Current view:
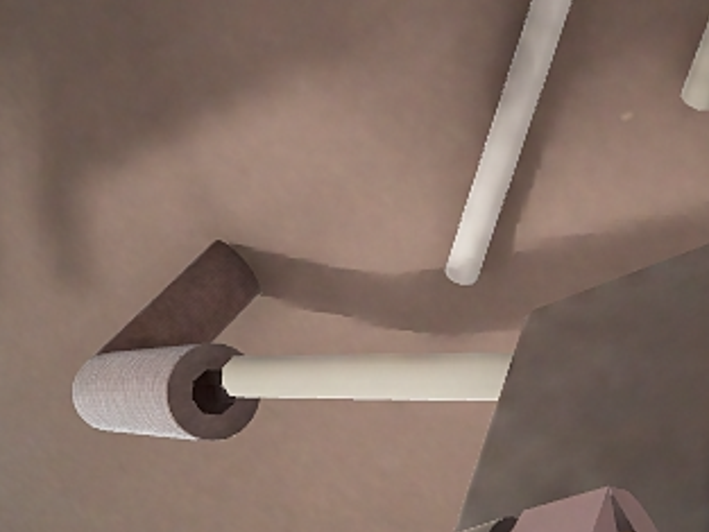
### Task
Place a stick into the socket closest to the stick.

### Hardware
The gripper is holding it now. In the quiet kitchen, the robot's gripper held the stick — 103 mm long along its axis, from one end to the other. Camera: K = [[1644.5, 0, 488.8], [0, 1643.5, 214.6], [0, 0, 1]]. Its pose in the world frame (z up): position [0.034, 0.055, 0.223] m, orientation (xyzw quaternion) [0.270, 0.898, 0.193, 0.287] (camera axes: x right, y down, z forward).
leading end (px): x=238, y=376
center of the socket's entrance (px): x=214, y=391
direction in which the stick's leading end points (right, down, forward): [-0.69, 0.07, 0.72]
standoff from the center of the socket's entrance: 9.5 mm
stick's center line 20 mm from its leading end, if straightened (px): x=297, y=375
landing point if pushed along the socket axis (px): x=214, y=377
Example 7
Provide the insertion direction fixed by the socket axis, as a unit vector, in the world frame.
[0.89, 0.00, -0.46]
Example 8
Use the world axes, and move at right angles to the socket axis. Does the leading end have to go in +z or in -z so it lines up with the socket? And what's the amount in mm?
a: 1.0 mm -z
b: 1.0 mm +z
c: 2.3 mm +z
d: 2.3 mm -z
b
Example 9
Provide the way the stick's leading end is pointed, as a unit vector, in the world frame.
[0.95, -0.22, -0.22]
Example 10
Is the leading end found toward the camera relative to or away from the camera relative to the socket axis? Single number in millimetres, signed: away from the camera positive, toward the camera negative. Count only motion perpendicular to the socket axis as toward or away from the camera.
0.0
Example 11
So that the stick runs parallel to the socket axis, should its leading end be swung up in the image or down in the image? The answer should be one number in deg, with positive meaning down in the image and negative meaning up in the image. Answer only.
1
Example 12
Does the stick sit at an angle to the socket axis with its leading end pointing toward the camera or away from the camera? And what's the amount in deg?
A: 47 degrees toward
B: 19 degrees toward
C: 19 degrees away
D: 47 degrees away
B
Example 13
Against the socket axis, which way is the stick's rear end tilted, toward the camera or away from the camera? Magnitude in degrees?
19 degrees away
